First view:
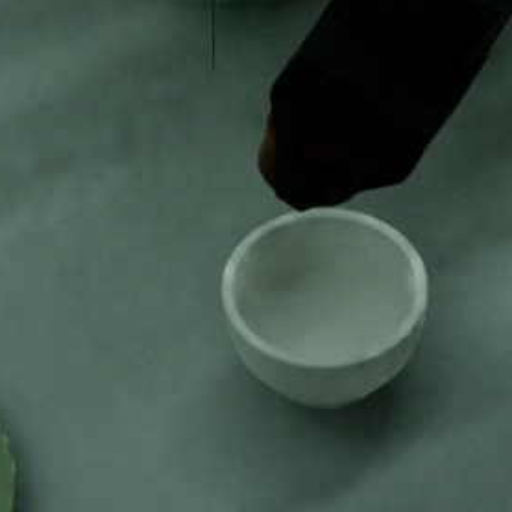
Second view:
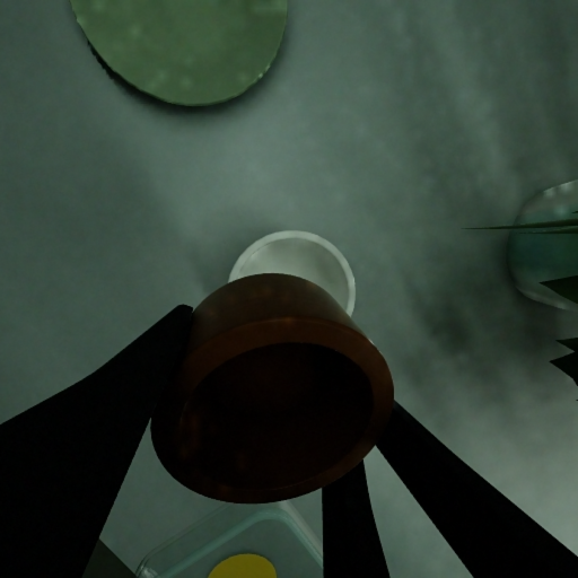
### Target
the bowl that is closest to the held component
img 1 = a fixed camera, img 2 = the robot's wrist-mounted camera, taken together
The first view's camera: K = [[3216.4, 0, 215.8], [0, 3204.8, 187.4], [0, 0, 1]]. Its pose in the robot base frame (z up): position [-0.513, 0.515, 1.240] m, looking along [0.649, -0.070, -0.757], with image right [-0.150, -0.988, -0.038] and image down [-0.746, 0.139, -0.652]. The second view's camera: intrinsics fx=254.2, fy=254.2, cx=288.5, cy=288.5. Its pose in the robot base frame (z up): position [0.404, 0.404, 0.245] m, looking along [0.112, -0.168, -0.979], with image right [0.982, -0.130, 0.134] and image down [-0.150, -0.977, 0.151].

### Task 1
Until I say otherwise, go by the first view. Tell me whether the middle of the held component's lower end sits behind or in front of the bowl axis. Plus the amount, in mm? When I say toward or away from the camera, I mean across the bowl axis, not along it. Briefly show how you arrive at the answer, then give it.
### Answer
The first view: leading end at x=310, y=168, bowl at x=324, y=285
The second view: leading end at x=268, y=350, bowl at x=293, y=297
Let g be the gap along the axis, d the offset away from the first view's camera, and s the offset to the right in the first view
s ≈ -5.3 mm
In the first view it looks 51.3 mm out along the axis: 0.63 g + 0.78 d = 51.3
In the second view it looks -15.3 mm across the axis (right is positive): 0.76 d - 0.65 s = -15.3
Solving: g = 112.0 mm, d = -24.7 mm
So: 24.7 mm in front
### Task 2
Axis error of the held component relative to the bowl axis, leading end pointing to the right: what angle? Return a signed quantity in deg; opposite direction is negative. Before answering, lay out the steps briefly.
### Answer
Leading end at x=310, y=168
20 mm back along its center line: x=319, y=137
If it were straight, that would be at x=309, y=138
The difference has a component of 10.1 px to the right
At about 2.3 px/mm, that's 10.1 / 2.3 = 4.4 mm
Its back end leans asin(4.4 / 20) = 13° that way, so its leading end points to the left
So: -13
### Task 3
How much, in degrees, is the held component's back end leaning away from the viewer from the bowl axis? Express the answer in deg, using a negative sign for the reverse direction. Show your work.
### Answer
Leading end at x=310, y=168
20 mm back along its center line: x=319, y=137
If it were straight, that would be at x=309, y=138
The difference has a component of 1.9 px away from the viewer
At about 1.72 px/mm, that's 1.9 / 1.72 = 1.1 mm
Its back end leans asin(1.1 / 20) = 3° that way, so its leading end points toward the viewer
So: 3
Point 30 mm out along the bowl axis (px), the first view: x=323, y=244
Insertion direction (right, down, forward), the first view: [0.04, 0.65, 0.76]
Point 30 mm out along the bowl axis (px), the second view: x=300, y=306
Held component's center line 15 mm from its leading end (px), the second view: x=275, y=386
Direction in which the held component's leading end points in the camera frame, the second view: [-0.18, -0.36, 0.91]
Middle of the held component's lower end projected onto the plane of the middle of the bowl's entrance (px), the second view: x=259, y=290
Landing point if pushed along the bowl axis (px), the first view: x=314, y=326
